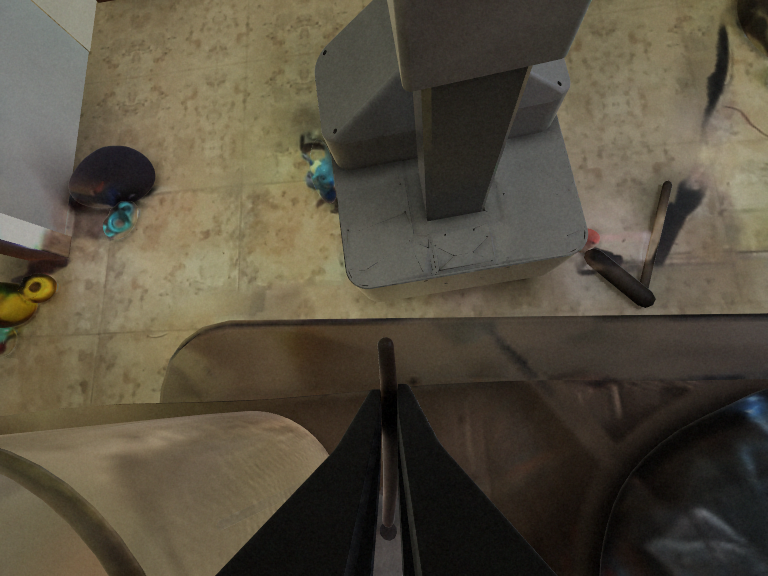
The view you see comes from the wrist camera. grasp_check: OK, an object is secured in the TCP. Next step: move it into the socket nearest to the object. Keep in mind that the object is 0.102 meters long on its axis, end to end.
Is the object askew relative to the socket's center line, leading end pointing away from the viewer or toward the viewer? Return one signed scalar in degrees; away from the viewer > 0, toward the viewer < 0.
-1.1
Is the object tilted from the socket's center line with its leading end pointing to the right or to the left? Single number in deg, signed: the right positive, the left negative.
-0.7
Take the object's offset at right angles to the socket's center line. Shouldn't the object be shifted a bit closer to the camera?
Yes
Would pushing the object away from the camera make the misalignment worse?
Yes
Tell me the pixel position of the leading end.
(388, 523)
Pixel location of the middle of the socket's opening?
(388, 530)
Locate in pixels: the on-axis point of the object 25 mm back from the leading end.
(387, 492)
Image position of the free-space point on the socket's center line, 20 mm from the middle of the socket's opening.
(387, 508)
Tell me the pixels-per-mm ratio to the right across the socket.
2.4
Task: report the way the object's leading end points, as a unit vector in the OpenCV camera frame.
[0.01, 0.83, 0.56]
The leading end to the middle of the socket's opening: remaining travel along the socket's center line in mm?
2.5 mm
